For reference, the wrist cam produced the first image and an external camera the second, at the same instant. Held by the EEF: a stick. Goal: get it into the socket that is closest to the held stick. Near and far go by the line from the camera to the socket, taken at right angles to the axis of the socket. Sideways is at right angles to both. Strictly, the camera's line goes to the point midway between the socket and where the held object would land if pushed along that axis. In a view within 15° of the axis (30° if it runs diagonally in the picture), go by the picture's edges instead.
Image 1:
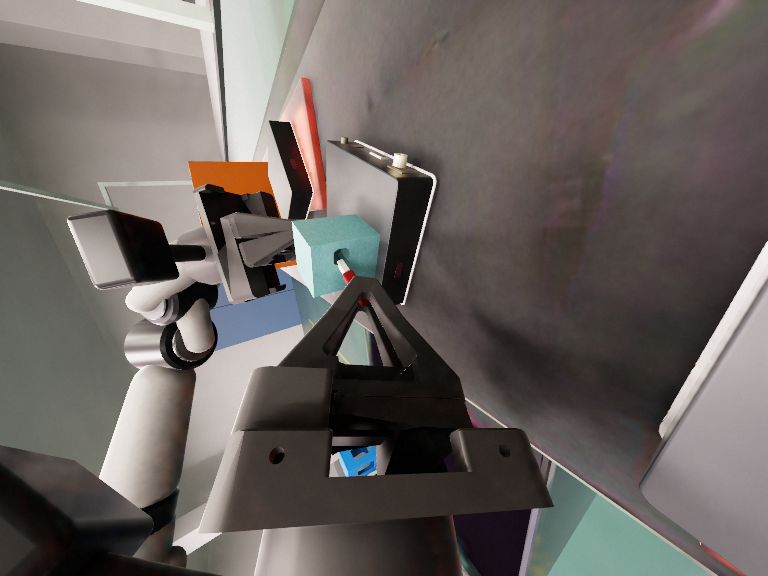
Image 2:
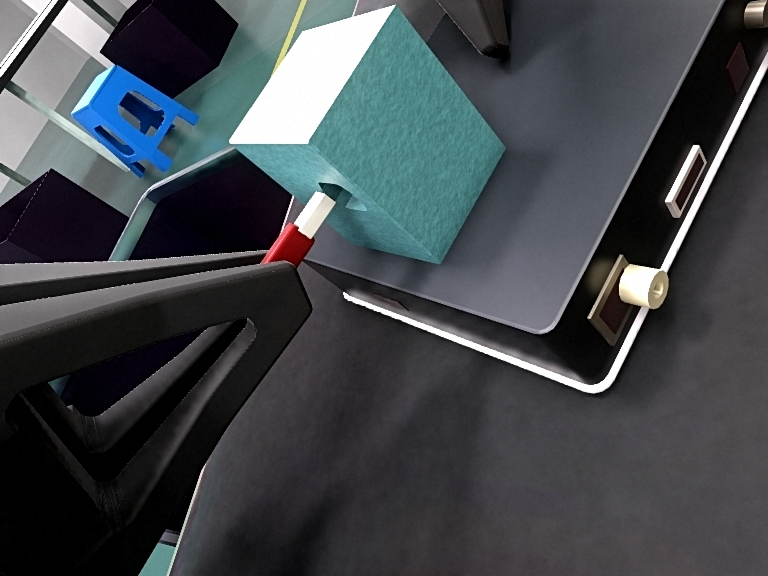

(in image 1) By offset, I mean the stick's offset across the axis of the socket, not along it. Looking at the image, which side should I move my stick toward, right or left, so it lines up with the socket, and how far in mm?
Right, 3.4 mm
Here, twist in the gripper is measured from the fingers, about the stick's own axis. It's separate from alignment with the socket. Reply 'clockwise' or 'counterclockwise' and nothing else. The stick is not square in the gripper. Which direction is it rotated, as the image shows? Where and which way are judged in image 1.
counterclockwise
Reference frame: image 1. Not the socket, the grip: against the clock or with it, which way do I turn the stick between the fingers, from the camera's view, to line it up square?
with
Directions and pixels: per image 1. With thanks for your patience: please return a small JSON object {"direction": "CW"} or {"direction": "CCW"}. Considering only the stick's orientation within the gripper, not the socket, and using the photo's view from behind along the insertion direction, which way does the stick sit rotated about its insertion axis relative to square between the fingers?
{"direction": "CCW"}
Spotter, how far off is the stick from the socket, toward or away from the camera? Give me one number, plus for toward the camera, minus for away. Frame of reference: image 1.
-2.9 mm
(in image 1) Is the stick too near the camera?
No
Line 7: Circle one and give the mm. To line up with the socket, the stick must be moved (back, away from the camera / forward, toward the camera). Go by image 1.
Forward, toward the camera, 2.9 mm
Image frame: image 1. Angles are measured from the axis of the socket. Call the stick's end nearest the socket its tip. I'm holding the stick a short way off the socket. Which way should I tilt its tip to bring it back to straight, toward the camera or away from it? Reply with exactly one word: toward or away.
away
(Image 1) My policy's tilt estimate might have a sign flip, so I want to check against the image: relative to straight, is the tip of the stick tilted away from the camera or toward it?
The tip is tilted toward the camera.
